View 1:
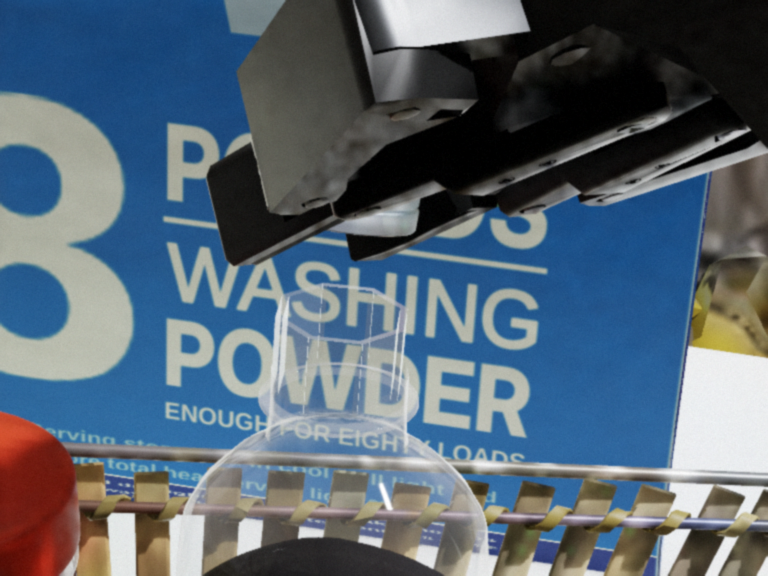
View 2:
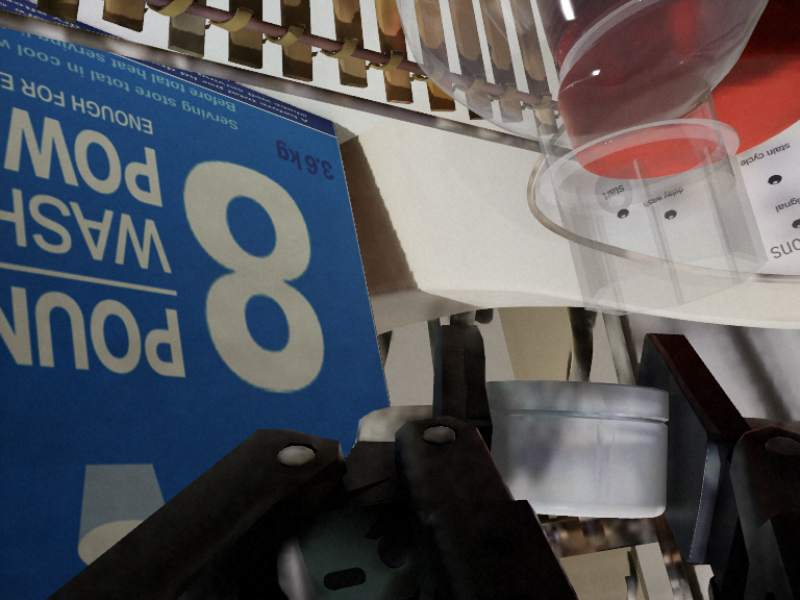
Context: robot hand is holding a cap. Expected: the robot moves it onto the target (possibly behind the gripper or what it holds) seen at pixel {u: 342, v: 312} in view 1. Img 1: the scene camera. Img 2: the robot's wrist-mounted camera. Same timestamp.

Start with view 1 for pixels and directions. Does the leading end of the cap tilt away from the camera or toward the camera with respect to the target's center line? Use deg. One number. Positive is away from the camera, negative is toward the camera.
-15
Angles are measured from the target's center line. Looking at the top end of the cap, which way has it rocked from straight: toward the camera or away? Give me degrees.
Away from the camera, 15°
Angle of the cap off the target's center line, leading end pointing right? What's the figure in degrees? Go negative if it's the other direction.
-4
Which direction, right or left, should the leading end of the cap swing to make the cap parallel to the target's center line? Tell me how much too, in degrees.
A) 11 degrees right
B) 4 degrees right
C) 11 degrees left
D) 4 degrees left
B
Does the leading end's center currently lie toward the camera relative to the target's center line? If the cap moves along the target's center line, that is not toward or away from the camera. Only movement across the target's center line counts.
no
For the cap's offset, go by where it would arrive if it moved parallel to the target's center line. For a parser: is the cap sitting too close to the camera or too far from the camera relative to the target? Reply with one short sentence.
It is too far from the camera.
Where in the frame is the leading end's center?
[337, 220]
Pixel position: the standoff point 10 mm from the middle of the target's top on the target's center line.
[345, 265]
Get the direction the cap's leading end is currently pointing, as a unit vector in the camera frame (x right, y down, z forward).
[-0.15, 0.97, 0.19]
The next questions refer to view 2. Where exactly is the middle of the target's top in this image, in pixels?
[673, 286]
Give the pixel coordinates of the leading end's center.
[569, 388]
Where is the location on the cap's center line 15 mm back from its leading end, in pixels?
[568, 482]
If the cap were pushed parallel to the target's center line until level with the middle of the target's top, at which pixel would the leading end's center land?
[557, 336]
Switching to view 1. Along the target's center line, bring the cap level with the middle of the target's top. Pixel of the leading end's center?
[334, 259]
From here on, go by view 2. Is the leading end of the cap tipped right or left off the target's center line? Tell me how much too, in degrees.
right, 15 degrees
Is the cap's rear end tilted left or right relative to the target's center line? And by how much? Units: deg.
left, 15 degrees
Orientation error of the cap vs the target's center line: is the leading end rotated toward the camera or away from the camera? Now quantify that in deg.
toward, 4 degrees
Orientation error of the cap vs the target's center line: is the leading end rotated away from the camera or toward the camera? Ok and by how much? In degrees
toward, 4 degrees
